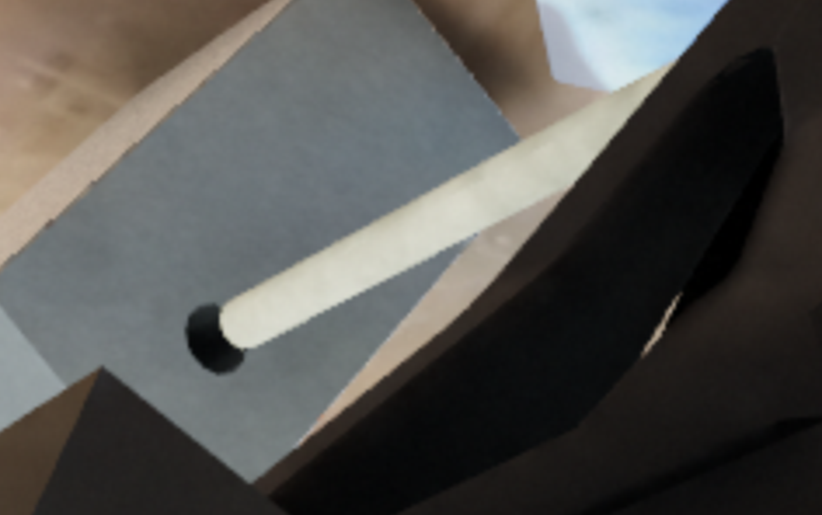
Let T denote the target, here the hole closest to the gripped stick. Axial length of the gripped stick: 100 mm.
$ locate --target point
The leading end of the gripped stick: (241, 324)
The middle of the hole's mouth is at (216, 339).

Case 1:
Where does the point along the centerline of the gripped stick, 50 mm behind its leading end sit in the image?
(610, 127)

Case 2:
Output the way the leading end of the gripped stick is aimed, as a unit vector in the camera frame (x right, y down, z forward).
[-0.56, 0.38, 0.74]

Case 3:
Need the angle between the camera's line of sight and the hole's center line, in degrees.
40°

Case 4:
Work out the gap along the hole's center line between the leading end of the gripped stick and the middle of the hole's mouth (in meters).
0.0128 m

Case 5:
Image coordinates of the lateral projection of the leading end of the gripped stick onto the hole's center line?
(292, 298)

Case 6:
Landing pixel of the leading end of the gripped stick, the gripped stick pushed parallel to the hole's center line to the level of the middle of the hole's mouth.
(165, 364)

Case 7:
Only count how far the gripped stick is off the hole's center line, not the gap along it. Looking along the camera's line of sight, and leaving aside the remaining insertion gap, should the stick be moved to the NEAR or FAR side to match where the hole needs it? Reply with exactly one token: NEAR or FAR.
FAR
